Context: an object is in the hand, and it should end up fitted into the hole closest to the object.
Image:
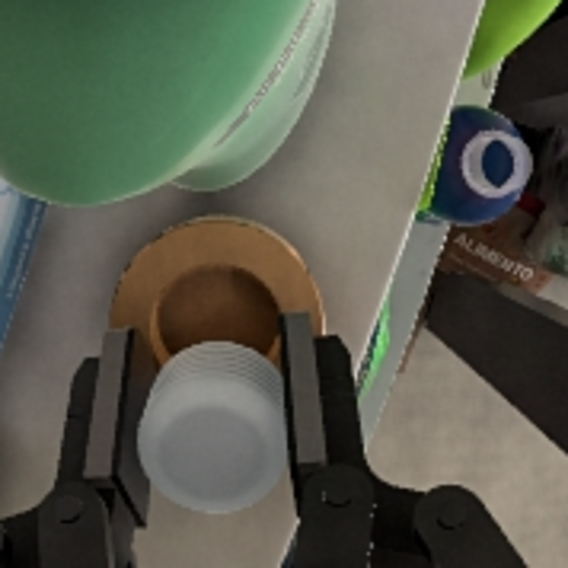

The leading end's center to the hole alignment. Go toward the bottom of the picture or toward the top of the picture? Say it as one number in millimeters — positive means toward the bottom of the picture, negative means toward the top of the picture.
-13.7
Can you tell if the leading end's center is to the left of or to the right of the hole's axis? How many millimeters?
1.5 mm right
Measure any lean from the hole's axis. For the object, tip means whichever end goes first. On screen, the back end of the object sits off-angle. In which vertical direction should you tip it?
Up
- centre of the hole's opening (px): (216, 329)
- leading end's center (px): (219, 406)
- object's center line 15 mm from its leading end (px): (213, 436)
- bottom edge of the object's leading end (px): (220, 468)
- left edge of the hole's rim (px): (149, 328)
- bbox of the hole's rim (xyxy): [150, 263, 282, 393]
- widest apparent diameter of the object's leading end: 139 px
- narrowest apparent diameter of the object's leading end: 127 px
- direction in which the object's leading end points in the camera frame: [0.06, -0.26, 0.96]
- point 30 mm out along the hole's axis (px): (209, 360)
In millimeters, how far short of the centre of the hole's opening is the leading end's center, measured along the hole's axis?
Can't tell exactly when looking along the axis: about 9 to 28 mm. A side view would settle it.
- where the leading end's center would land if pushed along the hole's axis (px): (222, 385)
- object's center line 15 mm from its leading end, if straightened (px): (216, 429)
